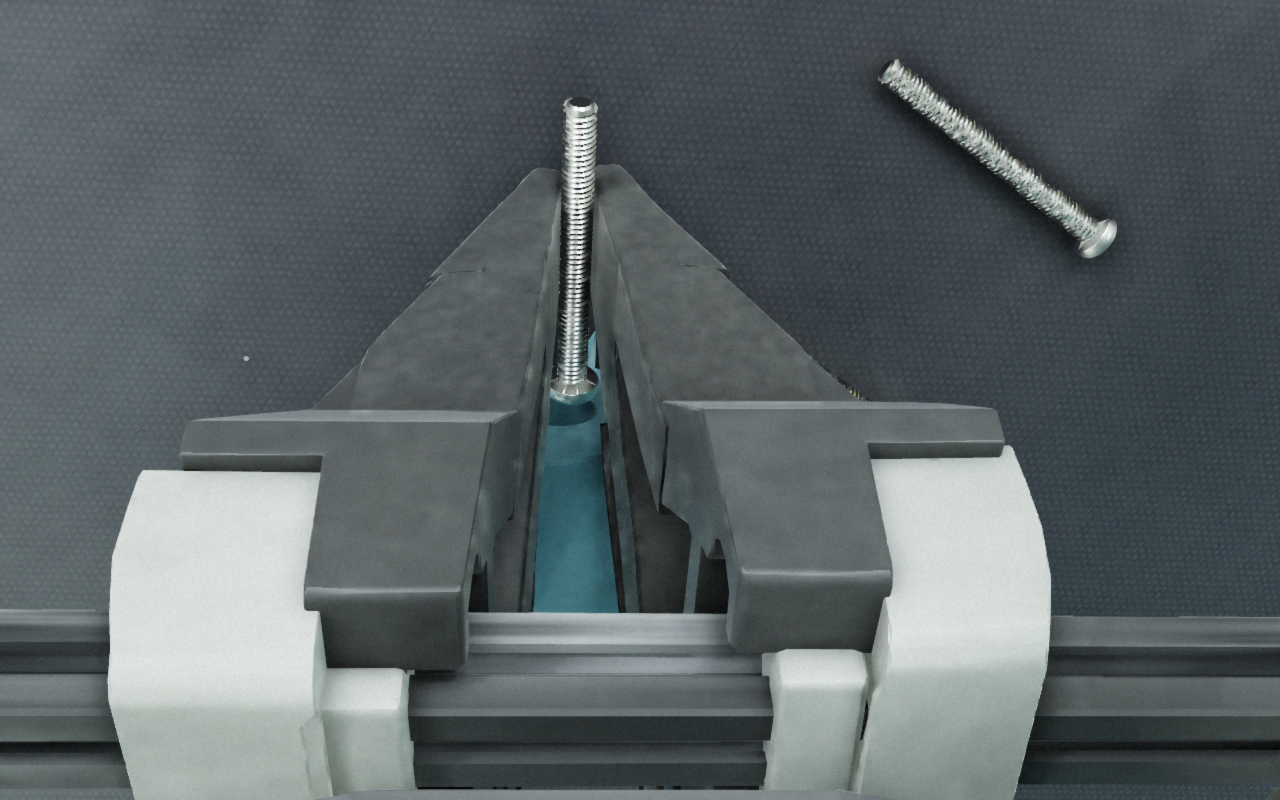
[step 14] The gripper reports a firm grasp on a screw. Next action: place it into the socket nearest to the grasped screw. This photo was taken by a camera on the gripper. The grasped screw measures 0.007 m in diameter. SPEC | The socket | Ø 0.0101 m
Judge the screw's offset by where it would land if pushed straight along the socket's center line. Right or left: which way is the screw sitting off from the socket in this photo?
right
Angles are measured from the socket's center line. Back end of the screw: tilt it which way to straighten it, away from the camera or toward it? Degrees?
Away from the camera, 14°
